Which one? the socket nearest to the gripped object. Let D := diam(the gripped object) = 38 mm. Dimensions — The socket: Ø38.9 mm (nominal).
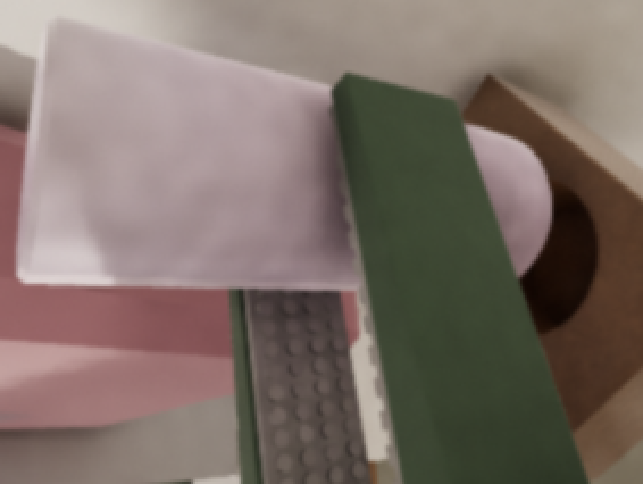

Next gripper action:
Swing the gripped object's tail end 4.8° up in the image, pivoting on its leading end. Shift the gripped object 8.3 mm down in the image and 3.4 mm towards the camera. Then guide it straight in.
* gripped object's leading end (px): [495, 213]
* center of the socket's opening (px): [523, 254]
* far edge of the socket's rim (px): [466, 239]
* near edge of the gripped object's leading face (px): [554, 225]
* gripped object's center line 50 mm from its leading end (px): [311, 187]
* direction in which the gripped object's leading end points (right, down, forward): [0.83, 0.09, 0.55]
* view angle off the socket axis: 38.1°
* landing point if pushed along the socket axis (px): [520, 219]
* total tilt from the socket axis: 5.0°
